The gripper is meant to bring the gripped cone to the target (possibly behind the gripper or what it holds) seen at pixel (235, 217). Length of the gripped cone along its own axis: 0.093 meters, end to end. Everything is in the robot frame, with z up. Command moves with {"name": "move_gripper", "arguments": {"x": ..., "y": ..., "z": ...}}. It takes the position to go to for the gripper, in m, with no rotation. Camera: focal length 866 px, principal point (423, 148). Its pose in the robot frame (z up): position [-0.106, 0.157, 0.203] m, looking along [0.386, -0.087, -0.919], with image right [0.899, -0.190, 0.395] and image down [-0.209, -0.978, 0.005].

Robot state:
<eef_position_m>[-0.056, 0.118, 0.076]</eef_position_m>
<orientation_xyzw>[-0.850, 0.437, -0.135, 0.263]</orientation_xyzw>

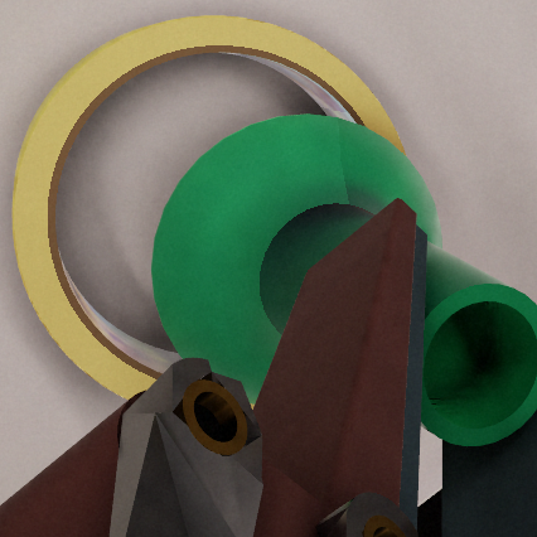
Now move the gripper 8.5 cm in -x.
{"name": "move_gripper", "arguments": {"x": -0.141, "y": 0.118, "z": 0.076}}

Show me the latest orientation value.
[-0.850, 0.437, -0.135, 0.263]
